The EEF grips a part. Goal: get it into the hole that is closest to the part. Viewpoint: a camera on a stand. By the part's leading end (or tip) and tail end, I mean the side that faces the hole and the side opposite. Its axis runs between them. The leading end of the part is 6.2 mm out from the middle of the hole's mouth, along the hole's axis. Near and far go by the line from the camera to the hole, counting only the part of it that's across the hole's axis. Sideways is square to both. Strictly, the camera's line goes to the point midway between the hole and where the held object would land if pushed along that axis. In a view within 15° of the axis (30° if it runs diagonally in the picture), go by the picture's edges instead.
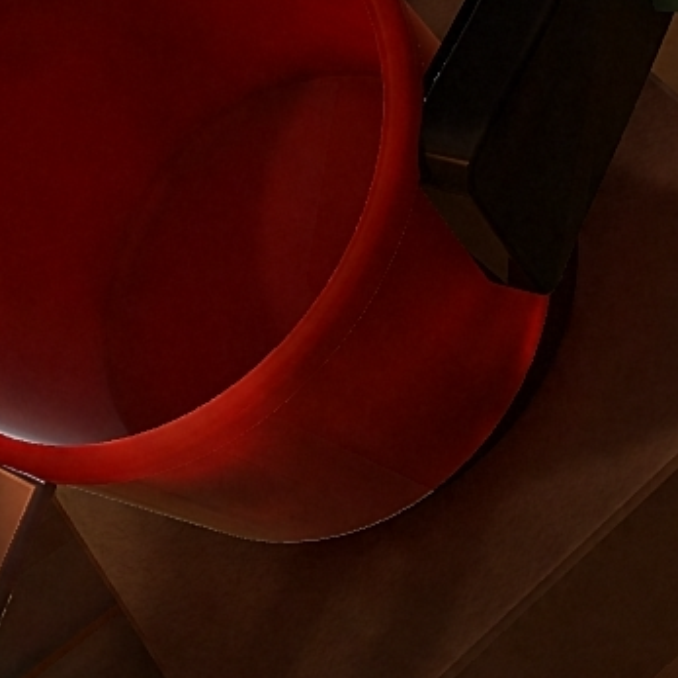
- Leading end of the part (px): (315, 289)
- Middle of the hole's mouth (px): (337, 285)
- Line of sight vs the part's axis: 33°
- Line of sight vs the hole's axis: 35°
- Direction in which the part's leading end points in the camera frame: [0.37, 0.33, 0.87]
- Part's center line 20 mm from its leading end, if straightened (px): (215, 200)
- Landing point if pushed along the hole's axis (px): (343, 313)
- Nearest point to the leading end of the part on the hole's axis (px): (310, 260)

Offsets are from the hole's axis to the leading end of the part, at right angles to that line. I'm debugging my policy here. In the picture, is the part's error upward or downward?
Downward

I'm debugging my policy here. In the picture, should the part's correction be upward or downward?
Upward

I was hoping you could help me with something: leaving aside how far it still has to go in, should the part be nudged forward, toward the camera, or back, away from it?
back

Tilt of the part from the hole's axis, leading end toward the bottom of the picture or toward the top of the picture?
Up

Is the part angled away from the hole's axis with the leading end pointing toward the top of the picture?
Yes
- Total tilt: 5°
